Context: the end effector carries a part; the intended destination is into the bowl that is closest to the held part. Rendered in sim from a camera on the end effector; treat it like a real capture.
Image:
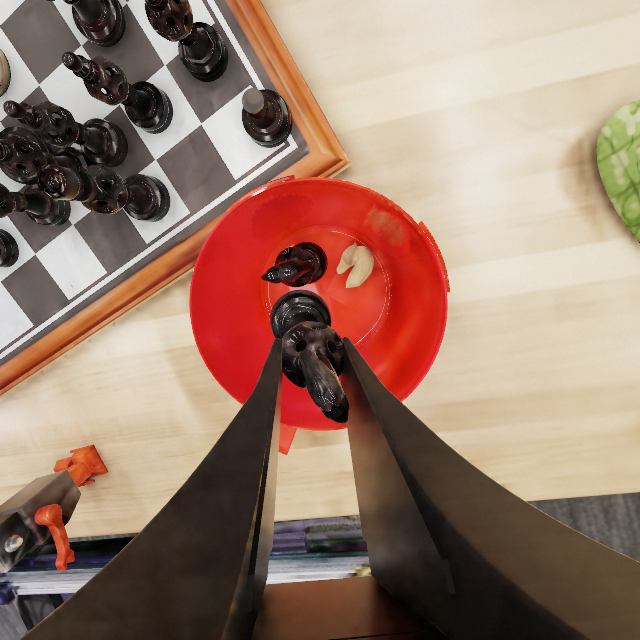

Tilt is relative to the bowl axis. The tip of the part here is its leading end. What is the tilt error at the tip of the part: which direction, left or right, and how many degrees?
Left, 14°
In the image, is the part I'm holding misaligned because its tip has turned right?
No
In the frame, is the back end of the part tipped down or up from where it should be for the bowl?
down
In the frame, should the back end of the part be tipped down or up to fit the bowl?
up
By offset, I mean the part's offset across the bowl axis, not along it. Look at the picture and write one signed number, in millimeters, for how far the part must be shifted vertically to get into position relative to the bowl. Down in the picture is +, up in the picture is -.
-1 mm
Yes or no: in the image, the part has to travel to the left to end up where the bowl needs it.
No
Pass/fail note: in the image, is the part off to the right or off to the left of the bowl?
Off to the left
